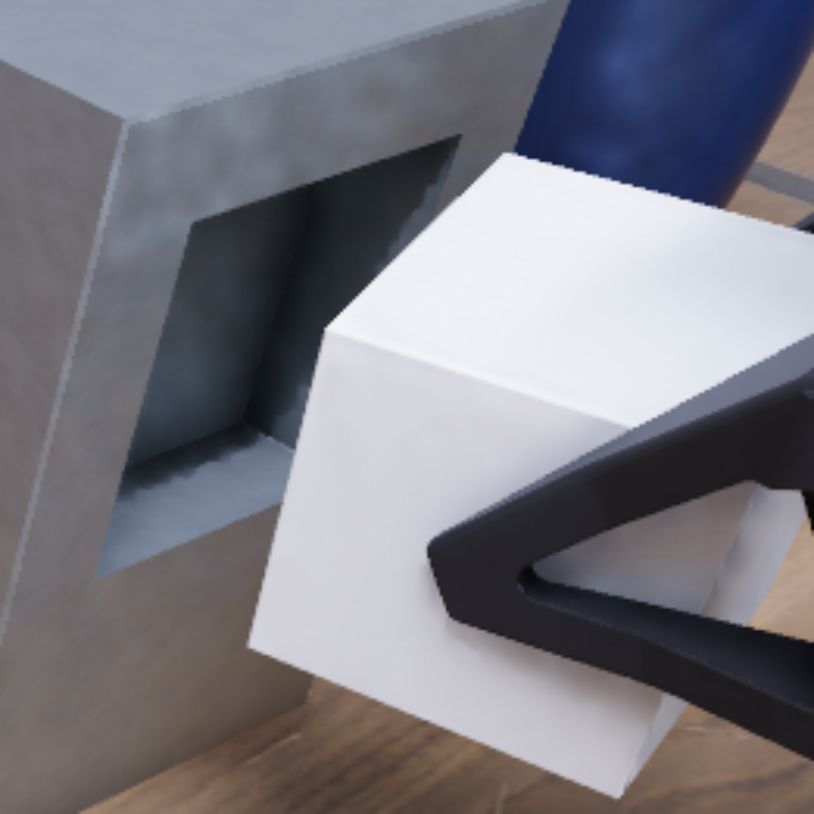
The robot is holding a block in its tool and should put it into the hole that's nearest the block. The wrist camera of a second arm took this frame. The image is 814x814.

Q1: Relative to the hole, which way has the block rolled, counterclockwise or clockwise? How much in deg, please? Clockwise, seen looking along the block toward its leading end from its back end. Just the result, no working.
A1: 8 degrees counterclockwise

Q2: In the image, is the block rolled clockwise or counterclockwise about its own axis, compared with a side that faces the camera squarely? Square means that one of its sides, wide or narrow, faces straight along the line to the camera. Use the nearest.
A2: Counterclockwise

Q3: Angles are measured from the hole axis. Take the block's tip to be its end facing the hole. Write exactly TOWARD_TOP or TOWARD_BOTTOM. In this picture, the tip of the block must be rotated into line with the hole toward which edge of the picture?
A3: TOWARD_TOP

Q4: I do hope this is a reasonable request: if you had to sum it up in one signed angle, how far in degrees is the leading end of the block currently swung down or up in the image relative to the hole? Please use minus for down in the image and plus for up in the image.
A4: -9°

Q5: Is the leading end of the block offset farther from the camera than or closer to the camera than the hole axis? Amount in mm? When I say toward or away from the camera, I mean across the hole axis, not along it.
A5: 5.1 mm closer

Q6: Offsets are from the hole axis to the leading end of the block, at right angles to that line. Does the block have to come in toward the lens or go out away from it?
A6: out

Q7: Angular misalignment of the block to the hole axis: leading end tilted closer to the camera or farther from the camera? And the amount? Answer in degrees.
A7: 12 degrees closer

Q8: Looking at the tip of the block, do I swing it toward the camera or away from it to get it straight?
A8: Away
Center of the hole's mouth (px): (273, 362)
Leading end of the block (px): (372, 406)
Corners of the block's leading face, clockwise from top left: (324, 326), (504, 151), (410, 470), (246, 647)
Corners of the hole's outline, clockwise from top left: (192, 222), (463, 132), (339, 477), (92, 580)
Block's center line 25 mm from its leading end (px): (516, 454)
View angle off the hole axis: 61 degrees

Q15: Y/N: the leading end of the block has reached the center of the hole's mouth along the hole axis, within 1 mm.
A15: No
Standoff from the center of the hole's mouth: 23.6 mm
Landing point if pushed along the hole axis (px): (265, 348)
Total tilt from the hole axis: 15 degrees
